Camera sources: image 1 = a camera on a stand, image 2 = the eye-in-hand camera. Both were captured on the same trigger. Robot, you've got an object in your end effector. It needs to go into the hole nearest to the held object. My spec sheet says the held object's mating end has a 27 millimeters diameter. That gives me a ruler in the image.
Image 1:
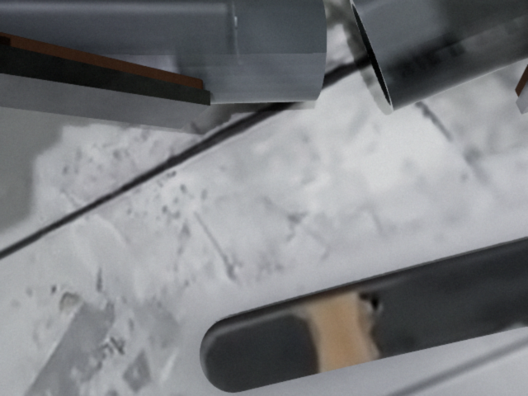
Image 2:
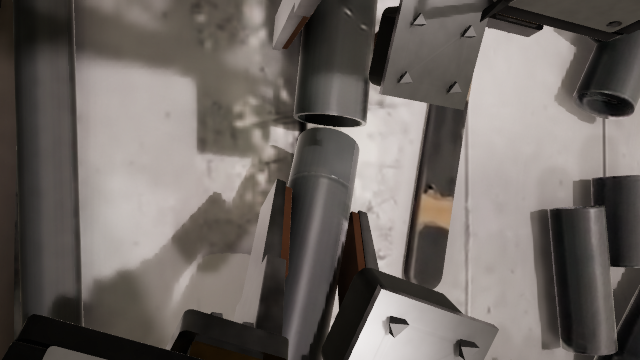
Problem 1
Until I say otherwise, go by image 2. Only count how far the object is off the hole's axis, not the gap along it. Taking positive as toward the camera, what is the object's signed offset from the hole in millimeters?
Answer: +11 mm

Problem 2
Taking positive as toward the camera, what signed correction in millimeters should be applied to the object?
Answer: -11 mm

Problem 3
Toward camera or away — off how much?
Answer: 11 mm toward the camera.

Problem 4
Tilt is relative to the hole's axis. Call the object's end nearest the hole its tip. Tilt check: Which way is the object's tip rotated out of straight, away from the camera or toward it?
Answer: The tip is rotated 27.0° away from the camera.

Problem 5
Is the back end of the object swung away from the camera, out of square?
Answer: No

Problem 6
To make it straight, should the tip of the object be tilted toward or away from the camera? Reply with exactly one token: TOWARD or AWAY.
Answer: TOWARD

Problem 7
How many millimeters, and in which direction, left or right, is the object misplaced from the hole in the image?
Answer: 1 mm, right

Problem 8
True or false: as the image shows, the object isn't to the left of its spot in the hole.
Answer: True

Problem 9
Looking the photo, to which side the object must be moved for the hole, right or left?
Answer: Left

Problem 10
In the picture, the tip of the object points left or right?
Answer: right
